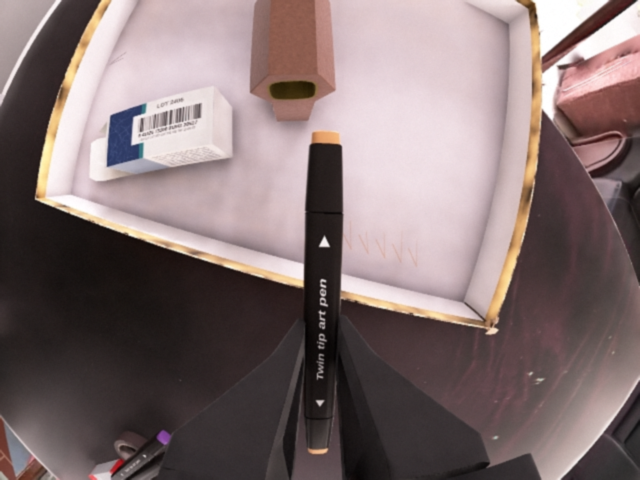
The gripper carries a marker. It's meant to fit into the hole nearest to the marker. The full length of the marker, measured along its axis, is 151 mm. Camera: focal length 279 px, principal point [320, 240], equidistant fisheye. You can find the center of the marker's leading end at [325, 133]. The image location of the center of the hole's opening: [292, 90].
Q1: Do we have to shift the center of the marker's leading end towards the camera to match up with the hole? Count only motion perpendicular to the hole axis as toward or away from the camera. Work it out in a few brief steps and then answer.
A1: Leading end at [325, 133], hole at [292, 90]
Gap along the axis ≈ 24.7 mm
Pushed straight in, it lands at [323, 76]
Its miss has a component of 13.9 px towards the camera
Scale that way ≈ 0.98 px/mm
Offset = 13.9 / 0.98 = 14.2 mm
Answer: no

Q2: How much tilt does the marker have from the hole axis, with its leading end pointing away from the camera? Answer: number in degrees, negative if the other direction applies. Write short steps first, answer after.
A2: Leading end at [325, 133]
50 mm back along its center line: [322, 264]
If it were straight, that would be at [329, 265]
The difference has a component of 0.4 px away from the camera
At about 0.56 px/mm, that's 0.4 / 0.56 = 0.7 mm
Its rear end leans asin(0.7 / 50) = 1° that way, so its leading end points towards the camera
Answer: -1

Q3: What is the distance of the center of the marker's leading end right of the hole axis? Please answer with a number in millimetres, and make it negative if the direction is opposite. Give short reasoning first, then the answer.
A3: Leading end at [325, 133], hole at [292, 90]
Gap along the axis ≈ 24.7 mm
Pushed straight in, it lands at [323, 76]
Its miss has a component of 30.7 px right
Scale that way ≈ 2.4 px/mm
Offset = 30.7 / 2.4 = 12.8 mm
Answer: 12.8

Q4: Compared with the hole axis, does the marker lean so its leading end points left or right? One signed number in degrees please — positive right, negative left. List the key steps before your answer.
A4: Leading end at [325, 133]
50 mm back along its center line: [322, 264]
If it were straight, that would be at [329, 265]
The difference has a component of 7.4 px left
At about 2.62 px/mm, that's 7.4 / 2.62 = 2.8 mm
Its rear end leans asin(2.8 / 50) = 3° that way, so its leading end points right
Answer: 3

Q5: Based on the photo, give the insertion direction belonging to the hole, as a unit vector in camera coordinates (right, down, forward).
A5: [-0.03, -0.99, -0.12]

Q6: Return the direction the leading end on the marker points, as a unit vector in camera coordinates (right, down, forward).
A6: [0.02, -0.99, -0.13]
